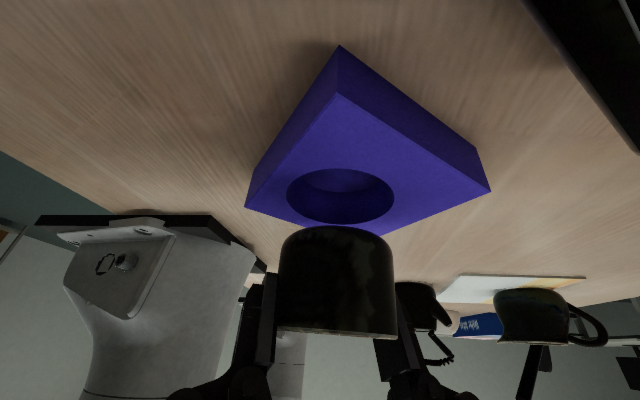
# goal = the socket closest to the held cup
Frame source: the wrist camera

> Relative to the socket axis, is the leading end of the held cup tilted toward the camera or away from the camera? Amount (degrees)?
toward, 1.9 degrees

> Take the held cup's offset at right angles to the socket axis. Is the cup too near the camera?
No

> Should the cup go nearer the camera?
Yes

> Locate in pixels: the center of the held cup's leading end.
(336, 242)

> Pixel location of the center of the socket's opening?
(339, 201)

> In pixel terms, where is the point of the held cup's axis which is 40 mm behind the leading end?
(333, 325)

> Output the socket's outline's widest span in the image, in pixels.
108 px

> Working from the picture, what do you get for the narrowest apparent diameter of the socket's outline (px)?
56 px

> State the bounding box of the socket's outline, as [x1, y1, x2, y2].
[286, 168, 394, 224]

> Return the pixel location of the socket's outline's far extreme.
(338, 224)

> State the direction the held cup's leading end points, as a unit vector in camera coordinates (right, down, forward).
[0.07, -0.87, 0.48]

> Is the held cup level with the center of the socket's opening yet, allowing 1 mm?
no

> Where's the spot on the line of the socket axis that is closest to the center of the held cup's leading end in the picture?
(337, 239)

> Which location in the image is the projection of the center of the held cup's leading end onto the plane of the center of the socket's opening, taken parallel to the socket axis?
(337, 205)

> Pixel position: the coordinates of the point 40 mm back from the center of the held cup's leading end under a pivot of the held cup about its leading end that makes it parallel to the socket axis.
(333, 325)

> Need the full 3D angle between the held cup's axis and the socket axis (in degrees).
1.9 degrees
